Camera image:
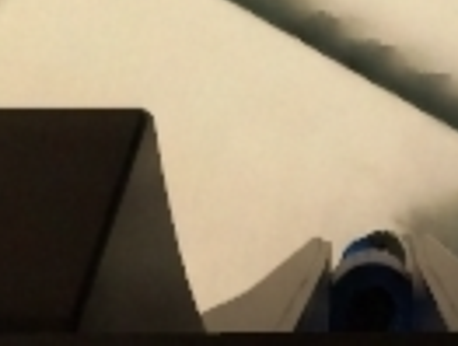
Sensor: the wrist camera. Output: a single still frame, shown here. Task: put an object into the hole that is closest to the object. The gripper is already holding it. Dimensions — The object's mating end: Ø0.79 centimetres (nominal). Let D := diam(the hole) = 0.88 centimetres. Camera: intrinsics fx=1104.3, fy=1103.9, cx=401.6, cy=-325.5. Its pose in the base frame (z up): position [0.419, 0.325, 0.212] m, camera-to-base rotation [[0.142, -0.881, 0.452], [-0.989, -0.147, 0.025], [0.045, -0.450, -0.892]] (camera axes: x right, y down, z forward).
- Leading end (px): (365, 265)
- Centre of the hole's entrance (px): (382, 263)
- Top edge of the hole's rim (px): (382, 230)
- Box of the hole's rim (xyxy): [353, 231, 410, 296]
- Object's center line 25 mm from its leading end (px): (371, 310)
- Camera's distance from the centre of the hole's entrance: 19.2 cm
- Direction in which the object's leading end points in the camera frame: [-0.06, 0.28, 0.96]

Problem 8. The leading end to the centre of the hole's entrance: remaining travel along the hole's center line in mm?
Can't tell exactly when looking along the axis: roughly 0 to 12 mm. A side view would help.
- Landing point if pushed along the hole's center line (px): (365, 264)
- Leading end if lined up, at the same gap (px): (382, 263)

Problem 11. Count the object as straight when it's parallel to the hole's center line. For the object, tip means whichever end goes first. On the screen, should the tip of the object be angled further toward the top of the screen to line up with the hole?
No

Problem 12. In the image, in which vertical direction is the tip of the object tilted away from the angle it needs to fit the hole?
Up

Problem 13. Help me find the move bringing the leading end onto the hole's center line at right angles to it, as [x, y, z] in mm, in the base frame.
[0.6, -2.5, 0.0]

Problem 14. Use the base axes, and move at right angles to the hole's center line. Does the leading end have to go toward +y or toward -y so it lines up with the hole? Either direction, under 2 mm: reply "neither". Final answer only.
-y

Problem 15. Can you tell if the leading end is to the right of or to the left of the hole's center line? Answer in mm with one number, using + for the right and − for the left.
-2.6

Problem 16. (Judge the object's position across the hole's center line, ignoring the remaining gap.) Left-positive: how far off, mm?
2.6 mm

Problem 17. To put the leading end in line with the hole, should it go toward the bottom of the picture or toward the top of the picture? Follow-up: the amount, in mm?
Up, 0.2 mm
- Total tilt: 11°
